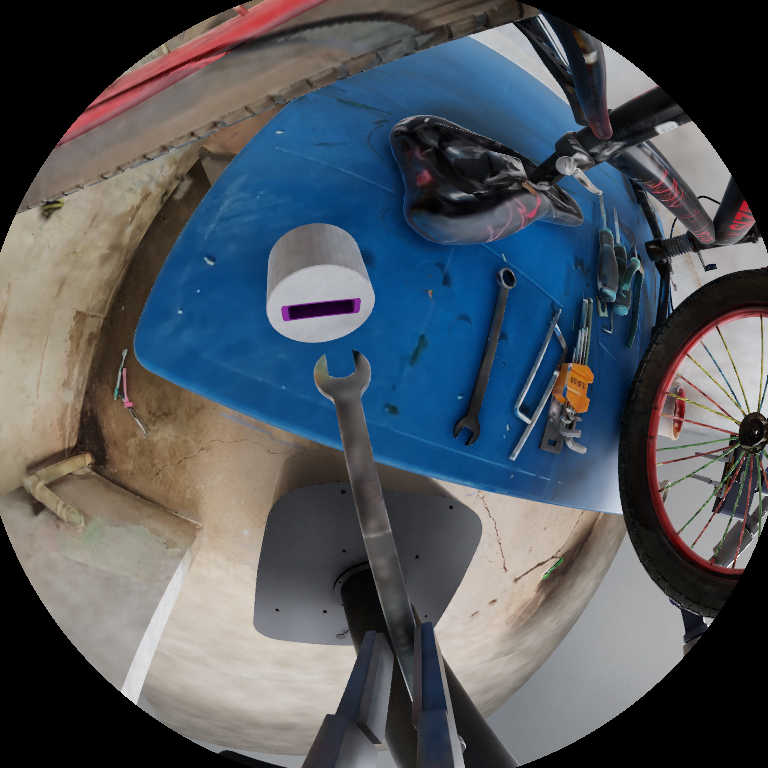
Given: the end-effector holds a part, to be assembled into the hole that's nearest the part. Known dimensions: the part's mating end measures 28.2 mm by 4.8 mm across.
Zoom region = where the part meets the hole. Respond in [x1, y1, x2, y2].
[80, 200, 440, 560]
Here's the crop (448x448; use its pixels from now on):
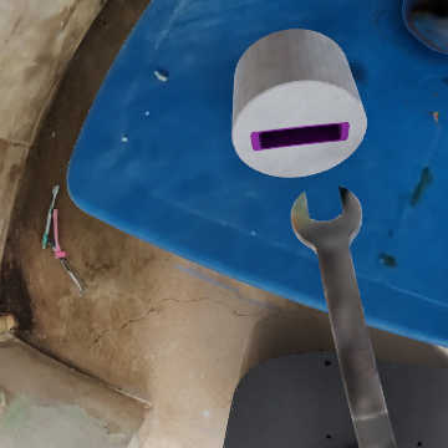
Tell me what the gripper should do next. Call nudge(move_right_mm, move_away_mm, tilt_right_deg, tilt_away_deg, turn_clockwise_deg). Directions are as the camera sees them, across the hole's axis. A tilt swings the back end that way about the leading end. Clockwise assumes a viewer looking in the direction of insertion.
nudge(-4.5, -20.5, 1, -1, 6)
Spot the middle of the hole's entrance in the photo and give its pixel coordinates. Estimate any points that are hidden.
(300, 136)
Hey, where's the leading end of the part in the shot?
(321, 190)
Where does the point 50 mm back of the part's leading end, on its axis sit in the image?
(345, 308)
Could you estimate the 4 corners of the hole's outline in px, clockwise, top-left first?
(257, 133), (342, 123), (340, 139), (260, 149)
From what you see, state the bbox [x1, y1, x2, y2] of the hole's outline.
[257, 123, 342, 149]
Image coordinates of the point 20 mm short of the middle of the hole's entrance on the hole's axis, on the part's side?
(307, 176)
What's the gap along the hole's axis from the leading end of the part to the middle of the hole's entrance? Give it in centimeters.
1.3 cm
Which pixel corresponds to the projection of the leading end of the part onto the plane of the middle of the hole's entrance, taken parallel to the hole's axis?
(317, 166)
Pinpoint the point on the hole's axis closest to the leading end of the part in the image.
(304, 161)
